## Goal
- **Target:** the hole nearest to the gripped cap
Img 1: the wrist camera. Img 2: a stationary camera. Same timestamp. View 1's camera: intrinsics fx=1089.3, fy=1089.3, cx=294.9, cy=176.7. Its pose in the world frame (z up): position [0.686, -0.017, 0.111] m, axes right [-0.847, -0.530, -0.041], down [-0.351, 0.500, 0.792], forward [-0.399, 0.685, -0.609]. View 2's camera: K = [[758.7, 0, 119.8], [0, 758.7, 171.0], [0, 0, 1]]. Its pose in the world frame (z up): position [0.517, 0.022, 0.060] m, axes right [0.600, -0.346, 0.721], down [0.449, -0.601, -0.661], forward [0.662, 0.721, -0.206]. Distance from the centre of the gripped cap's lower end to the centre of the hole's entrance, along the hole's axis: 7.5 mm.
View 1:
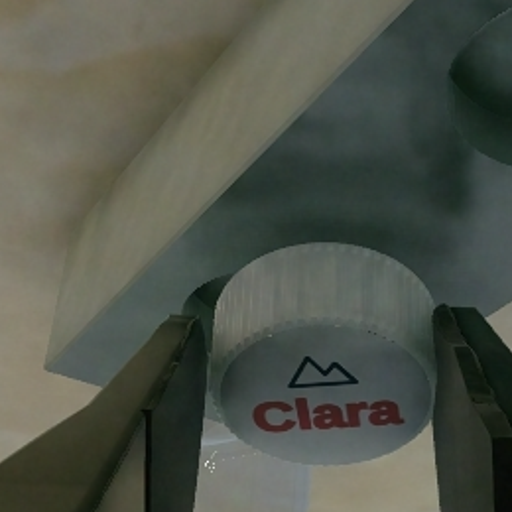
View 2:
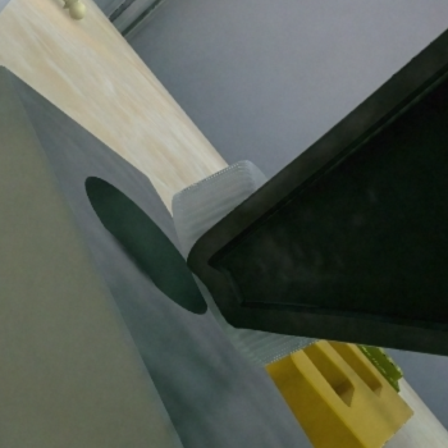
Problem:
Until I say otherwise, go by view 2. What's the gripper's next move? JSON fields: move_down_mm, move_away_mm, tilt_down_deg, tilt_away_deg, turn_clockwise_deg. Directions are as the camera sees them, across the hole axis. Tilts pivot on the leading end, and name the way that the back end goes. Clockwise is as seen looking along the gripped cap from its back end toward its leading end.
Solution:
{"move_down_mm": -12.3, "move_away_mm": 7.8, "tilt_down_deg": -14, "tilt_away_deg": 3, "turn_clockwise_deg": 0}
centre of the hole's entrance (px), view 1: [283, 323]
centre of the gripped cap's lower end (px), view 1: [325, 325]
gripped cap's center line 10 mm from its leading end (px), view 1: [325, 380]
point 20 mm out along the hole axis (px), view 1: [277, 448]
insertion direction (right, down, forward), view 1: [0.04, -0.79, 0.61]
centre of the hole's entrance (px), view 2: [147, 243]
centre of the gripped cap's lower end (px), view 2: [220, 277]
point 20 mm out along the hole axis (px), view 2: [233, 167]
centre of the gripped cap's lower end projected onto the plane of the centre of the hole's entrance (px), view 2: [186, 306]
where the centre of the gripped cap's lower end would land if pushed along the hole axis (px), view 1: [326, 279]
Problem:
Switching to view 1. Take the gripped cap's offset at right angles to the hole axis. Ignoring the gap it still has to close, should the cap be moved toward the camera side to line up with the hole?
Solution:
No
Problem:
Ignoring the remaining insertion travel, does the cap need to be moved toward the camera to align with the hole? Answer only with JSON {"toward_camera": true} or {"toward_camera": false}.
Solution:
{"toward_camera": false}
